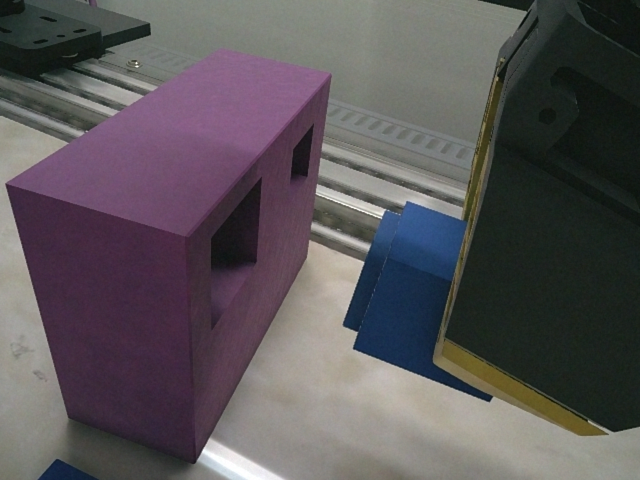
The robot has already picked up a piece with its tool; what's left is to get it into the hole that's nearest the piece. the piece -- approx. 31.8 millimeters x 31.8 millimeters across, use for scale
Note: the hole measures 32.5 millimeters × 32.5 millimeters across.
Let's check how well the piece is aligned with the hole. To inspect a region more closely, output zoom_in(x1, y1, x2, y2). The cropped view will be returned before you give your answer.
zoom_in(170, 90, 510, 430)
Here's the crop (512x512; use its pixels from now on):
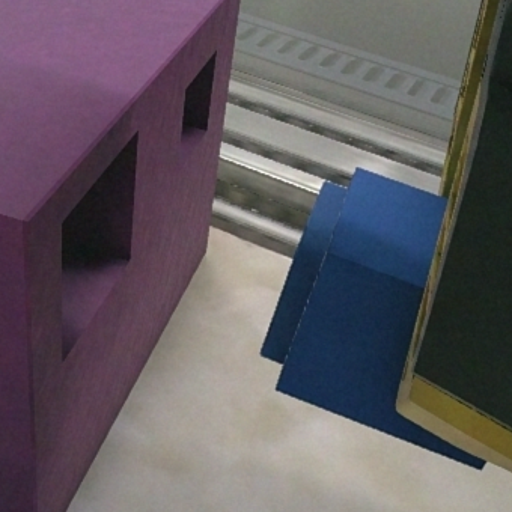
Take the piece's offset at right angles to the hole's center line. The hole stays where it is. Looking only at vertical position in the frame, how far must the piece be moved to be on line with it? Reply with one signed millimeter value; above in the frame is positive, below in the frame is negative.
-6 mm
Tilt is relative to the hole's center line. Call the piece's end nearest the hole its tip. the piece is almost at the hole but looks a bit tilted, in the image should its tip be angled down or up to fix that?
its tip should be angled down.
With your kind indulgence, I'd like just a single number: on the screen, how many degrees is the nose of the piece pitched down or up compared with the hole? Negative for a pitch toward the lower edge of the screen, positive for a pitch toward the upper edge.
+4°
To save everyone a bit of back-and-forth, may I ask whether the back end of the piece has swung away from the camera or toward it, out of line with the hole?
Away
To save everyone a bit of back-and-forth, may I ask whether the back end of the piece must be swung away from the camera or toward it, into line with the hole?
Toward
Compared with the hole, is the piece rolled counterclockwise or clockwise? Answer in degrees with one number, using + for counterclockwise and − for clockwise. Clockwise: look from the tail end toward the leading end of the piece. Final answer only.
-4
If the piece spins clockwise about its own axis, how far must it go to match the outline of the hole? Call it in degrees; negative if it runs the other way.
-4
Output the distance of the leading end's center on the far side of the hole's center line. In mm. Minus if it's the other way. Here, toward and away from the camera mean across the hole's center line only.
4
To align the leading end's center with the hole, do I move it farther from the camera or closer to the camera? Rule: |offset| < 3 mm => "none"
closer
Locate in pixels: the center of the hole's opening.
(101, 244)
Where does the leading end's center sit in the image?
(292, 266)
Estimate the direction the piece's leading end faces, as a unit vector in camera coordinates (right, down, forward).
[-0.93, -0.34, 0.11]
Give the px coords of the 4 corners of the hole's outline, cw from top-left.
(138, 129), (130, 260), (62, 364), (61, 222)
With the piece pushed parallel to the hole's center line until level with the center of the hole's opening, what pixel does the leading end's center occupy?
(116, 215)
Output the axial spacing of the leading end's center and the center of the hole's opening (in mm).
35 mm
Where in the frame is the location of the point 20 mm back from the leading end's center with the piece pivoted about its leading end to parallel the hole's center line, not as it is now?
(398, 296)
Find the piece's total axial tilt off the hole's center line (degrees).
5°
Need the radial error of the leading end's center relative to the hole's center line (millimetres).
7 mm
